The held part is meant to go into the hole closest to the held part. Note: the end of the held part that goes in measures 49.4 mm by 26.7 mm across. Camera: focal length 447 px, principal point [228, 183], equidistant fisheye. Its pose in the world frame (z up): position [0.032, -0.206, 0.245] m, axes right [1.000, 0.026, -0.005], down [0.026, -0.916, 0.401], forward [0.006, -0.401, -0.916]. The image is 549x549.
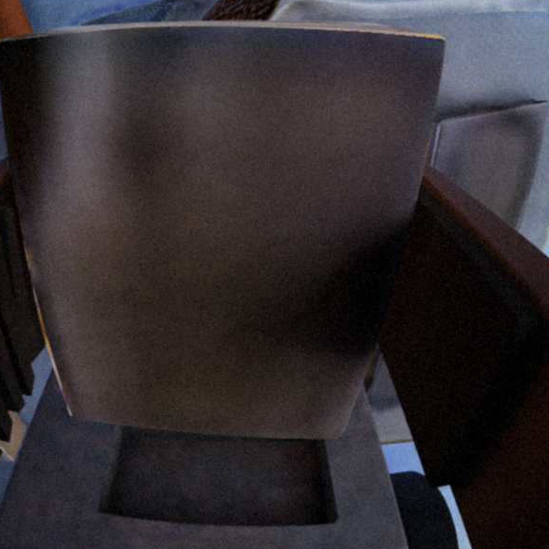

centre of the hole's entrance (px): [218, 471]
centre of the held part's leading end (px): [209, 387]
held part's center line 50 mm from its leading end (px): [215, 139]
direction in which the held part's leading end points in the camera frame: [-0.04, 0.92, 0.39]
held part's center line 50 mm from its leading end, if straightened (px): [211, 140]
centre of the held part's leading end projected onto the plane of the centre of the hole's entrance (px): [210, 465]
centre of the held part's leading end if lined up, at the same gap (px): [220, 394]

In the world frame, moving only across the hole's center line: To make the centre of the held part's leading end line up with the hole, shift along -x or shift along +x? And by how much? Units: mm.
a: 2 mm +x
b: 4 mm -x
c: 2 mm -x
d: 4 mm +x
a

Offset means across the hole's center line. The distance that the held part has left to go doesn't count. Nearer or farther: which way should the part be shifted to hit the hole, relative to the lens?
Nearer

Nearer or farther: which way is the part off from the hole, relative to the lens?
Farther

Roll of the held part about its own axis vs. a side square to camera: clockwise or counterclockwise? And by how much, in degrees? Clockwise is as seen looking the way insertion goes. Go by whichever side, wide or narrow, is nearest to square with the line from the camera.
clockwise, 2°

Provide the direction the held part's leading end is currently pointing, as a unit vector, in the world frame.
[-0.01, -1.00, 0.01]

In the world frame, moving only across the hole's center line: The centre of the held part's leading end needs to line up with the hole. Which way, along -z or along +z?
+z

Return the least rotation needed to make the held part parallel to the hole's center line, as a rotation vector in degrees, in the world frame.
[1, 0, 1]

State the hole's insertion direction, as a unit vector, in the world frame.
[0.00, -1.00, 0.00]

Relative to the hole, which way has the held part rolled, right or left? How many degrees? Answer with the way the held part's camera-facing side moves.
left, 1°

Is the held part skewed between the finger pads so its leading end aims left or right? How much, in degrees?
left, 1°

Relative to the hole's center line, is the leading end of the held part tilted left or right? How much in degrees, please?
left, 1°

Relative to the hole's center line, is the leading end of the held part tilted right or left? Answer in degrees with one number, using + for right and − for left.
-1
